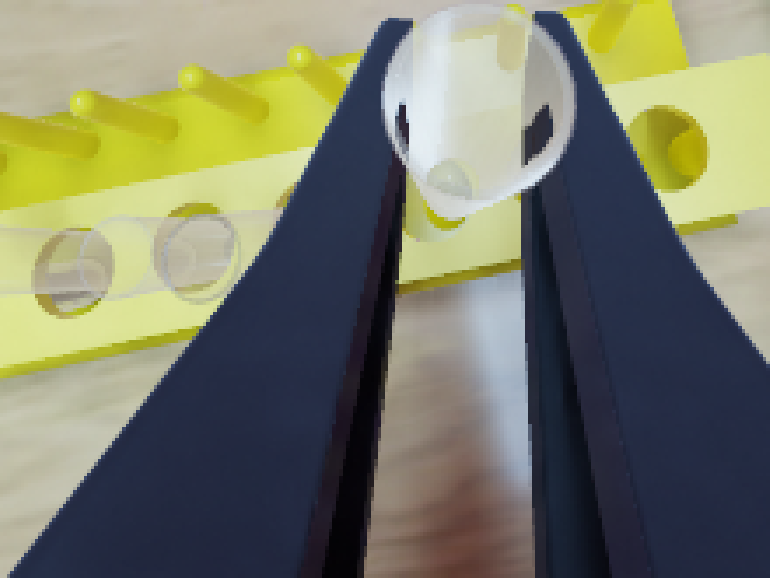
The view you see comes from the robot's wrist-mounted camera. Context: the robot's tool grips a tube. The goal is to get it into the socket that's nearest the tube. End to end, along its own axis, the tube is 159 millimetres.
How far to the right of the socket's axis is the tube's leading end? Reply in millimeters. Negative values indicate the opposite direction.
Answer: +6.7
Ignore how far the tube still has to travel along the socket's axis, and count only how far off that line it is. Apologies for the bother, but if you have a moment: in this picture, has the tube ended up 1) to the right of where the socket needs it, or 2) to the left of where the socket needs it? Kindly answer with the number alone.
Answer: 1
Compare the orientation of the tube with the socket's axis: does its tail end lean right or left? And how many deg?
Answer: 3.4 deg right
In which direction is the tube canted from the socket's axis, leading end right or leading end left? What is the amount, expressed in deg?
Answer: 3.4 deg left
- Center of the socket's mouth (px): (431, 196)
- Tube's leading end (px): (452, 189)
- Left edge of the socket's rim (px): (389, 196)
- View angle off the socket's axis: 4.5 deg
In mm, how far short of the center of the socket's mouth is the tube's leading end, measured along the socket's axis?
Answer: Hard to tell from nearly end-on: probably 20 to 45 mm. A side view would help.
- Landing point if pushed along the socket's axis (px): (456, 193)
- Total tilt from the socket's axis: 3.5 deg
